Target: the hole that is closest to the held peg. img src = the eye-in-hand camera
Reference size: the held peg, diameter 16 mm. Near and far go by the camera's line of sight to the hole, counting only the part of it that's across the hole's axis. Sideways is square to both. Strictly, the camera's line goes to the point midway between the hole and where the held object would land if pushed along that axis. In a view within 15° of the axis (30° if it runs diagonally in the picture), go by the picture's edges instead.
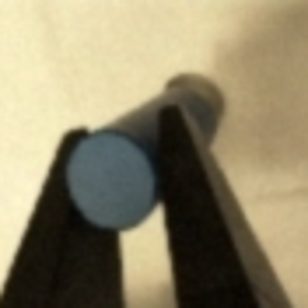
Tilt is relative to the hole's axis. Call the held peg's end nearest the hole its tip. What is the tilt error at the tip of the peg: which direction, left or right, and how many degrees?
Right, 6°

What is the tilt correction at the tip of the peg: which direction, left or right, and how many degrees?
Left, 6°

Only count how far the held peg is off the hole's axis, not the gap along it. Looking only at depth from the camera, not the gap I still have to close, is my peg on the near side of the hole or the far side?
It's on the near side.

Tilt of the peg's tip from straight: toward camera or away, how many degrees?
Away, 5°
